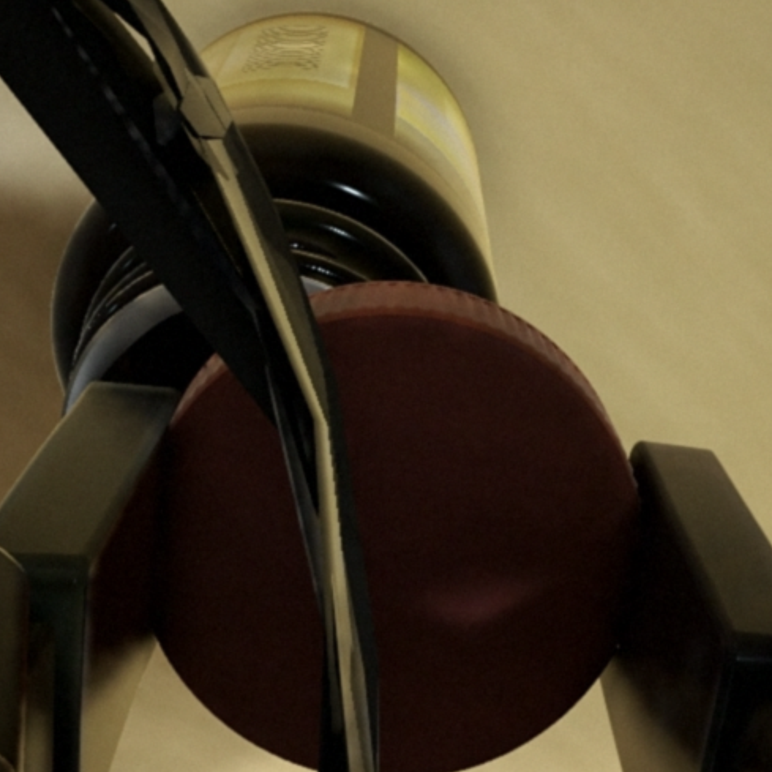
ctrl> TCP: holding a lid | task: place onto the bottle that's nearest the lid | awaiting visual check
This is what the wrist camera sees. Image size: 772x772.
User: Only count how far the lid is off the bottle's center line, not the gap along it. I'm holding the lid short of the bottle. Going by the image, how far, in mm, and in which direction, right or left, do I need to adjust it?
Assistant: 12.5 mm, left
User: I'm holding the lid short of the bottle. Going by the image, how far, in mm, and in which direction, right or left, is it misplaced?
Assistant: 12.5 mm, right
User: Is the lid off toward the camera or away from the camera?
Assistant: away from the camera
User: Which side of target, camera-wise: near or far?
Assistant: Far.
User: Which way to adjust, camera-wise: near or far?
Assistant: Near.
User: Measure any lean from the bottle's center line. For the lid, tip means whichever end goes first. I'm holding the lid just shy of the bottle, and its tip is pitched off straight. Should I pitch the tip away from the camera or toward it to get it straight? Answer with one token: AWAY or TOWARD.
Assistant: TOWARD
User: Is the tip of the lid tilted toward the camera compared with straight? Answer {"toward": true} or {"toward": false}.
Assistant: {"toward": false}
